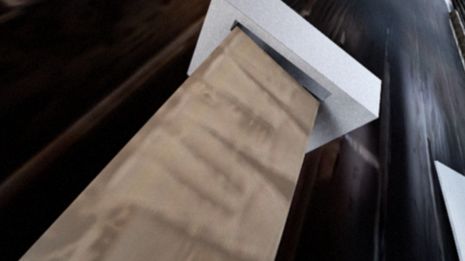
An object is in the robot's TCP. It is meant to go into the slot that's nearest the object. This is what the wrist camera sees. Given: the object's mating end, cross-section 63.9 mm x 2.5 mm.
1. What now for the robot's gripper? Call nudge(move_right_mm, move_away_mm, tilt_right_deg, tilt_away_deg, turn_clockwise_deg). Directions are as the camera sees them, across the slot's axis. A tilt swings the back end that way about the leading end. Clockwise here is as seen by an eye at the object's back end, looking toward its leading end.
nudge(-0.4, 0.3, -1, 0, -7)
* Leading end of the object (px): (279,67)
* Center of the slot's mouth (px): (281,62)
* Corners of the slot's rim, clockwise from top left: (235,19), (332,94), (323,100), (229,30)
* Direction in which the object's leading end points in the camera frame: [0.40, -0.71, 0.59]
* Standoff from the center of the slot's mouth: 5.5 mm
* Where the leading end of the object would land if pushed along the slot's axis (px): (282,62)
